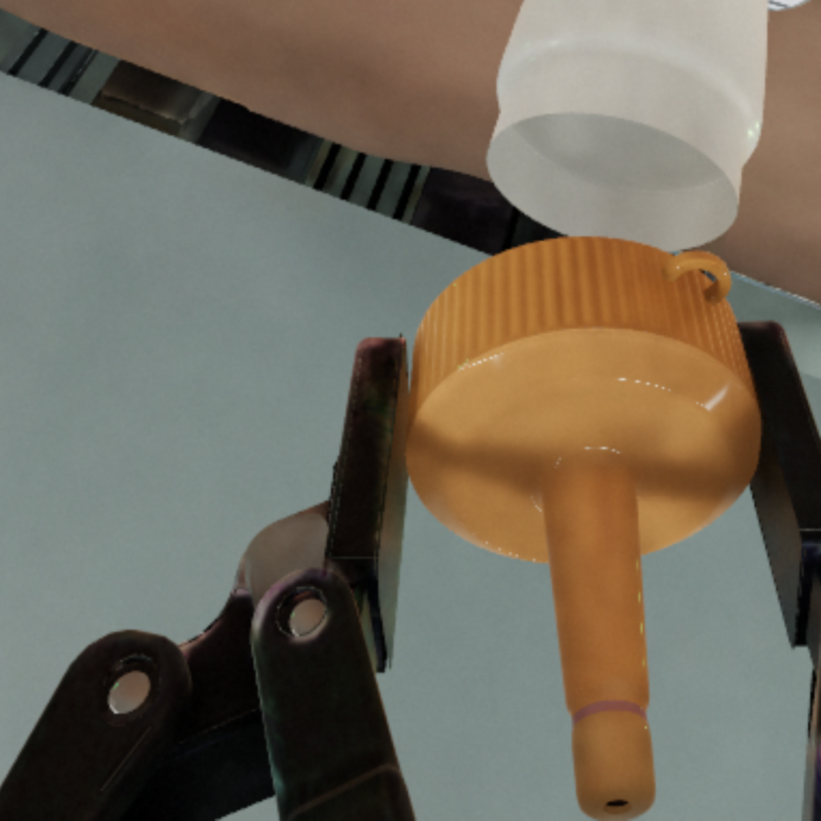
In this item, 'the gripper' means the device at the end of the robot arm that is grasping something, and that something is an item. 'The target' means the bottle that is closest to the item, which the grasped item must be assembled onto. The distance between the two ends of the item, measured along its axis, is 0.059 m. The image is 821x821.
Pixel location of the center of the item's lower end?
(576, 358)
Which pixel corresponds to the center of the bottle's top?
(620, 128)
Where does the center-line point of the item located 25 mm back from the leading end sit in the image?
(590, 505)
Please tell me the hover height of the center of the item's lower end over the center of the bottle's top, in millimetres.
45
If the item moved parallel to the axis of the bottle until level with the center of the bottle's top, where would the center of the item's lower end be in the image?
(626, 128)
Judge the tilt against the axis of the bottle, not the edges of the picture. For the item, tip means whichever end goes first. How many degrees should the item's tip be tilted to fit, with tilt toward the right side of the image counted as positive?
14°
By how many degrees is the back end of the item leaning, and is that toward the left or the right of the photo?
14°, toward the right.
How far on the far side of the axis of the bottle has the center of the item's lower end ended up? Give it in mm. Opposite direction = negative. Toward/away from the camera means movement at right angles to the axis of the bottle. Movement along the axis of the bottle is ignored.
0
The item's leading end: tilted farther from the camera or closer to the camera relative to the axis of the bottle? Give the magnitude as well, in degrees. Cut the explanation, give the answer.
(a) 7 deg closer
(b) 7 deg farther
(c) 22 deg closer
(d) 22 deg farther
d
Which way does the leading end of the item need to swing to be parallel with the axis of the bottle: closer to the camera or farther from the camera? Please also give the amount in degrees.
22 deg closer
